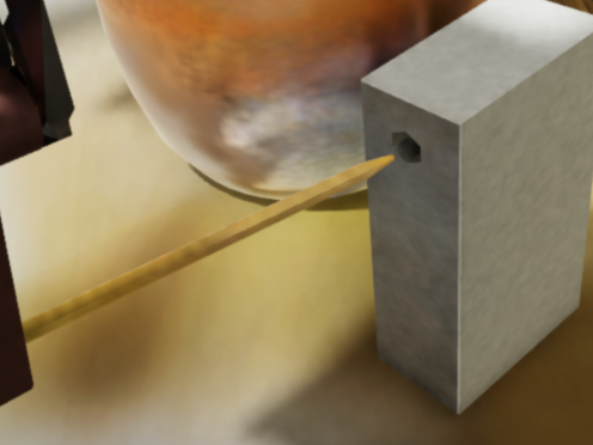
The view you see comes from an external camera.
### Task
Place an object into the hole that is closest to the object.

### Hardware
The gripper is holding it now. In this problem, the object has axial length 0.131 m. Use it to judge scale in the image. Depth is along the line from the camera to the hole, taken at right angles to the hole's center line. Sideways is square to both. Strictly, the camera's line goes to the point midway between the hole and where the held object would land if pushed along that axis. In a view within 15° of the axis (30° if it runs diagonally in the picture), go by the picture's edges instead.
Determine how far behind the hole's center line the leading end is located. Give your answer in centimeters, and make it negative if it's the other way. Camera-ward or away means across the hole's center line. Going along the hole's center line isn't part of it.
-0.08
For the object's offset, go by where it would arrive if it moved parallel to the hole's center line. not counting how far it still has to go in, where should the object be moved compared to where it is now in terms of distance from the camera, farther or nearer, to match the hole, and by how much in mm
farther, 0.8 mm
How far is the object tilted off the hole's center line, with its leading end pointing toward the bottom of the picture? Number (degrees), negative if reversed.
7
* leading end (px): (392, 157)
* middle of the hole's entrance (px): (406, 147)
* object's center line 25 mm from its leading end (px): (310, 196)
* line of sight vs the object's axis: 52°
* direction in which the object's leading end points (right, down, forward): [0.83, -0.32, 0.45]
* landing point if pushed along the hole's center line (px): (407, 146)
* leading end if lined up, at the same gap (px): (390, 158)
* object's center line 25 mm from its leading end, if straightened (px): (315, 210)
